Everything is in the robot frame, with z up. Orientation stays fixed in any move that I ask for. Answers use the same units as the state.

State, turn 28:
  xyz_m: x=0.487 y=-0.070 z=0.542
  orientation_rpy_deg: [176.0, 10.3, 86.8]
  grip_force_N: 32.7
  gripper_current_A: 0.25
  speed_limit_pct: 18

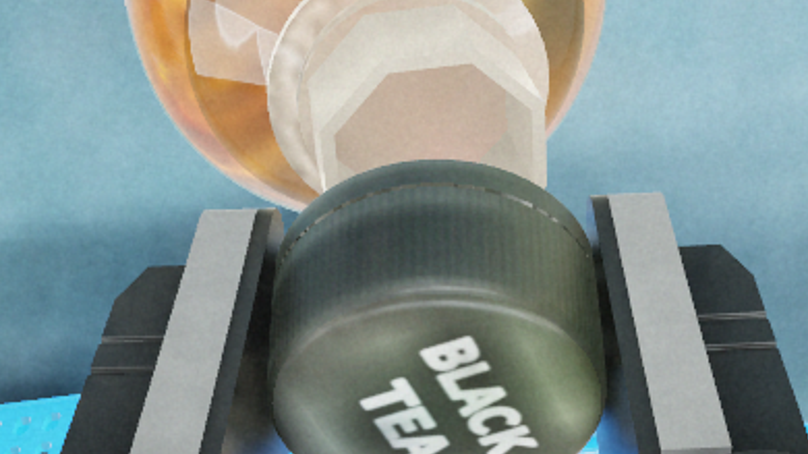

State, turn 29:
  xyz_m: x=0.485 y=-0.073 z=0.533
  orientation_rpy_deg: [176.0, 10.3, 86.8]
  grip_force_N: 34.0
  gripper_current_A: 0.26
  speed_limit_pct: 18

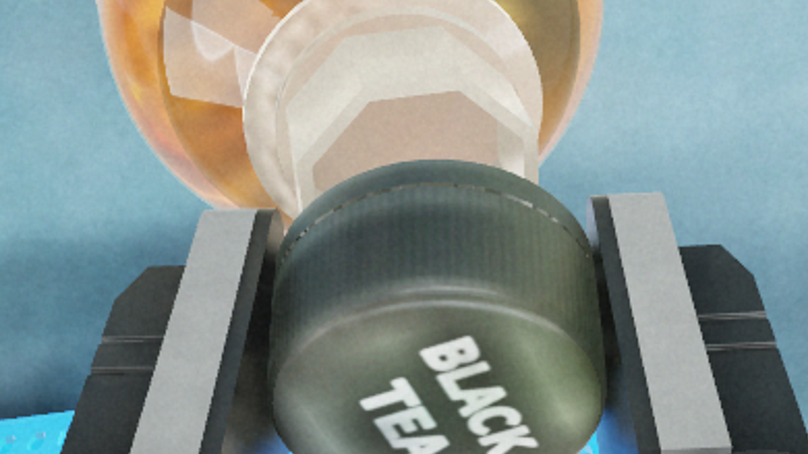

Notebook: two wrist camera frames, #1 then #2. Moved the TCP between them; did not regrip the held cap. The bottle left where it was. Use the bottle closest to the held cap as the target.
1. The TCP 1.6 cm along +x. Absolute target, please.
x=0.501 y=-0.073 z=0.533
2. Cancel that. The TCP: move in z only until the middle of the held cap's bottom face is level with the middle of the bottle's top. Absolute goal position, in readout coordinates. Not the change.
x=0.485 y=-0.073 z=0.527
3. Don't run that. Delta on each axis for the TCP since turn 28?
x=-0.002 y=-0.003 z=-0.009
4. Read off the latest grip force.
34.0 N
